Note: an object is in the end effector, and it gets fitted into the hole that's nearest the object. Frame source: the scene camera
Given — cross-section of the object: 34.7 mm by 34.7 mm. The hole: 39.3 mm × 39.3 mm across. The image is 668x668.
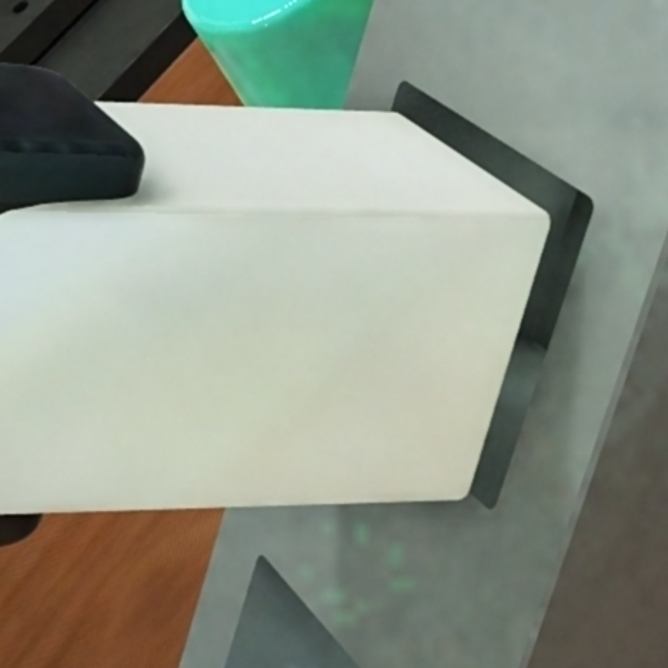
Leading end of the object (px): (431, 295)
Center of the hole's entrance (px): (444, 284)
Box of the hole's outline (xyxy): [318, 77, 596, 514]
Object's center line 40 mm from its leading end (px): (88, 294)
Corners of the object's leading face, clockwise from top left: (398, 110), (556, 215), (468, 502), (326, 362)
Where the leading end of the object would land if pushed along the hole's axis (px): (454, 294)
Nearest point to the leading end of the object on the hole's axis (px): (421, 284)
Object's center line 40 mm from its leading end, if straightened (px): (100, 308)
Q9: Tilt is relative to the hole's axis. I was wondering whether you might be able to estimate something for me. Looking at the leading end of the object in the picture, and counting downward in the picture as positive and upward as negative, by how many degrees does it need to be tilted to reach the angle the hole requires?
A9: -2°
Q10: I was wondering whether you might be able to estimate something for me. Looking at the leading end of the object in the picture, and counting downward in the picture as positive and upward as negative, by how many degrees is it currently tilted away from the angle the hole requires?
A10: +2°
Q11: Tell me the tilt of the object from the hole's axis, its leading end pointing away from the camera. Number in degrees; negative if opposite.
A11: -4
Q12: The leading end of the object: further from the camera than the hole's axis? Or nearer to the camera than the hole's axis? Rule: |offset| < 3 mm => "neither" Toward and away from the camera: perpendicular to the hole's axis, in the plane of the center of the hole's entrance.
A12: neither
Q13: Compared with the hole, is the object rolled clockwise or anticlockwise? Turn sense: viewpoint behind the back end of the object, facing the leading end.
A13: Anticlockwise
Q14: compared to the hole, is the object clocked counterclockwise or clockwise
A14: counterclockwise
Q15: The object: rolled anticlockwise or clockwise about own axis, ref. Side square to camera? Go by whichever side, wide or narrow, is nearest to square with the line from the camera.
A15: Clockwise
